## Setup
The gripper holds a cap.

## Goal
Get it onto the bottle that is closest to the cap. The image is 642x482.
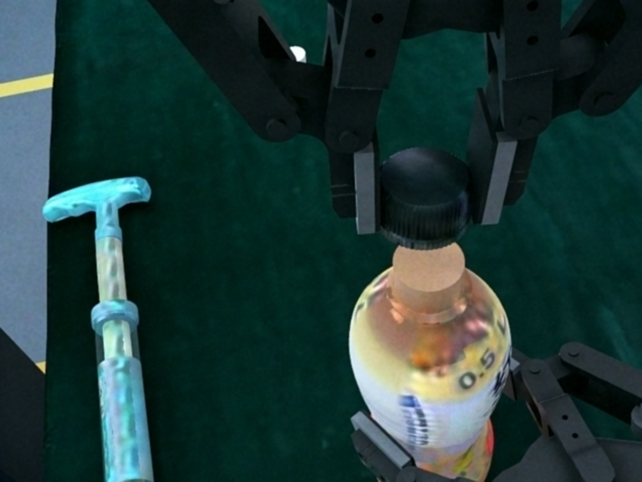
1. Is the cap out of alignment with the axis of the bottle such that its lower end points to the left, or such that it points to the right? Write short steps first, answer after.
Lower end at [422, 216]
10 mm back along its center line: [423, 192]
If it were straight, that would be at [421, 195]
The difference has a component of 1.7 px to the right
At about 3.31 px/mm, that's 1.7 / 3.31 = 0.5 mm
Its top leans asin(0.5 / 10) = 3° that way, so its lower end points to the left
=> Left

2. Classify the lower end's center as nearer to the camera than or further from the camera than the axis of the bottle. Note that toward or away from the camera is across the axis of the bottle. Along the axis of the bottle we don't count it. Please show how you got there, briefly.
Lower end at [422, 216], bottle at [428, 261]
Gap along the axis ≈ 27.4 mm
Pushed straight on, it lands at [423, 264]
Its miss has a component of 3.2 px nearer to the camera
Scale that way ≈ 2.4 px/mm
Offset = 3.2 / 2.4 = 1.3 mm
=> Nearer

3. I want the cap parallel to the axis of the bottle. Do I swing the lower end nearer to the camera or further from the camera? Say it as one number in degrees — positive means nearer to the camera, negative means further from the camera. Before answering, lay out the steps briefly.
Lower end at [422, 216]
10 mm back along its center line: [423, 192]
If it were straight, that would be at [421, 195]
The difference has a component of 3.5 px further from the camera
At about 2.54 px/mm, that's 3.5 / 2.54 = 1.4 mm
Its top leans asin(1.4 / 10) = 8° that way, so its lower end points nearer to the camera
=> -8
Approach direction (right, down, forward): [0.12, 0.58, 0.80]
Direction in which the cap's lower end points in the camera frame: [0.06, 0.69, 0.72]
